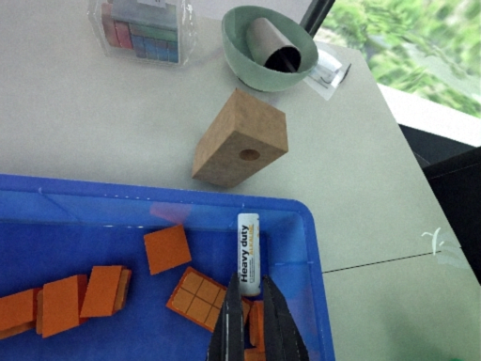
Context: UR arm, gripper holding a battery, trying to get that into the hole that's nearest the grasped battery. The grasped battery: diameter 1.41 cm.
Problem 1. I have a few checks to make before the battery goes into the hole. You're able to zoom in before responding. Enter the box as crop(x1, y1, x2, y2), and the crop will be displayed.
crop(100, 70, 310, 280)
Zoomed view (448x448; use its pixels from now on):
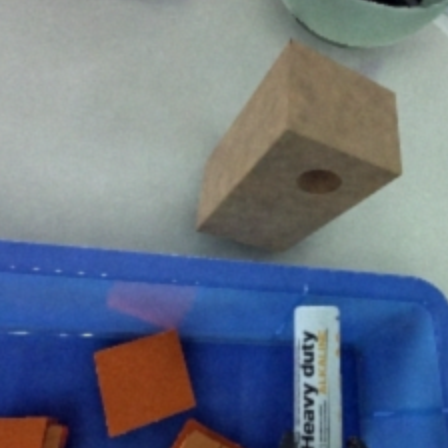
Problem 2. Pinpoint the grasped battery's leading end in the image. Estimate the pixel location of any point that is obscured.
(316, 307)
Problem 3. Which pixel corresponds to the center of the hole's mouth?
(318, 182)
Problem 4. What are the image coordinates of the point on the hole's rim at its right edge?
(341, 182)
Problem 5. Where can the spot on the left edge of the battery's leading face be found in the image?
(294, 307)
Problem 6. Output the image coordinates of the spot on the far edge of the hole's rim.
(318, 193)
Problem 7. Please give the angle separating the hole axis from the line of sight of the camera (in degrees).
57.8 degrees
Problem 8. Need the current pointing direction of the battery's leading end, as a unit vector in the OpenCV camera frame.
[0.00, -0.97, 0.24]
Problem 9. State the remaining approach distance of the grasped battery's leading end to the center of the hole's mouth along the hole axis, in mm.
48.5 mm
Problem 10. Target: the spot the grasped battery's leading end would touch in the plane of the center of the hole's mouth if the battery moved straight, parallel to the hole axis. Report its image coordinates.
(318, 179)
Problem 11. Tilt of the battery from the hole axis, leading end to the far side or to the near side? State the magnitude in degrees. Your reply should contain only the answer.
Near side, 11.0 degrees
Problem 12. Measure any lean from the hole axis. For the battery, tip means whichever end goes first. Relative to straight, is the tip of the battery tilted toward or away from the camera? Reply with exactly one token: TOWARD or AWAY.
TOWARD
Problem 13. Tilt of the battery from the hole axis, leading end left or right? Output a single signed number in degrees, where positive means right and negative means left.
-1.4
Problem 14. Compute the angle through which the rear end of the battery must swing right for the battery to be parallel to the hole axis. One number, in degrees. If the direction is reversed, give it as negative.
-1.4
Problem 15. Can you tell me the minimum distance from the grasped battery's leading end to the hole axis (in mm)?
2.1 mm
